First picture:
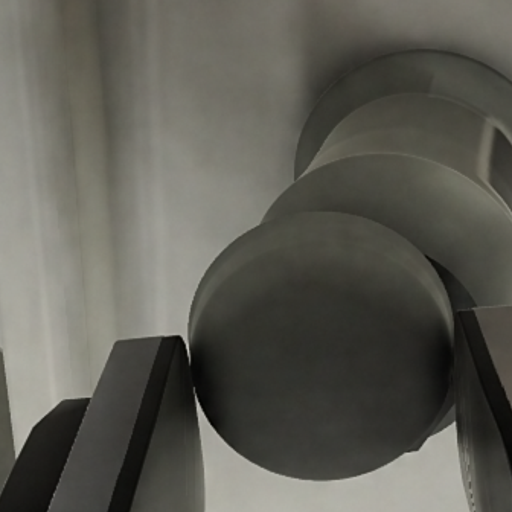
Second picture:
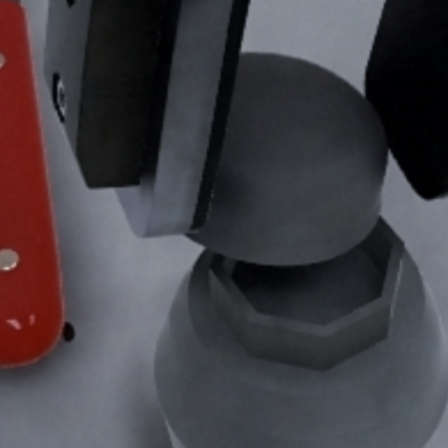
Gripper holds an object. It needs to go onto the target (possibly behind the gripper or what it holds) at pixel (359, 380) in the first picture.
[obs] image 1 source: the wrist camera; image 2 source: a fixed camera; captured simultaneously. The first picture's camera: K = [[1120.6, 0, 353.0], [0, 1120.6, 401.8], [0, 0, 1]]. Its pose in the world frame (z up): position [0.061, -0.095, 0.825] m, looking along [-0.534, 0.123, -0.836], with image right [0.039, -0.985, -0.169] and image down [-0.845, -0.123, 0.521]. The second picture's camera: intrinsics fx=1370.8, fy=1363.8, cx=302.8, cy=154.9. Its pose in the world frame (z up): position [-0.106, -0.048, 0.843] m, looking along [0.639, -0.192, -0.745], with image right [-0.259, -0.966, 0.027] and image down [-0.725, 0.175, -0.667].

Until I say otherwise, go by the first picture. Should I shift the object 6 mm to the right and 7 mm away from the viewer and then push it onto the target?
Not yet. Swing the object's rear end 10 deg to the left and 7 deg away from the viewer, pivoting on its leading end. Then make that move, and guide it straight on.
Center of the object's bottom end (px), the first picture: [321, 339]
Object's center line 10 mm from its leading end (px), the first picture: [322, 379]
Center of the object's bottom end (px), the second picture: [262, 176]
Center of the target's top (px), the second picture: [308, 255]
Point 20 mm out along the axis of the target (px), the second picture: [313, 145]
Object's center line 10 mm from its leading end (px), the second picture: [277, 114]
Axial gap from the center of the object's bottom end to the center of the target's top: 6 mm
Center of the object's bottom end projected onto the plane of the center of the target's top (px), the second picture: [262, 208]
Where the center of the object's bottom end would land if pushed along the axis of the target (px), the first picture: [331, 314]
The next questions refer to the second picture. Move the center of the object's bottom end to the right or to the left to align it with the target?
Right
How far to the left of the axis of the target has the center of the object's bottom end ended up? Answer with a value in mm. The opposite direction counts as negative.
6
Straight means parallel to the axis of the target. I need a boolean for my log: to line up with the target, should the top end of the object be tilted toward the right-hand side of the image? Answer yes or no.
no
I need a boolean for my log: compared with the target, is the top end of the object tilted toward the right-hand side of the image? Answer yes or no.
yes
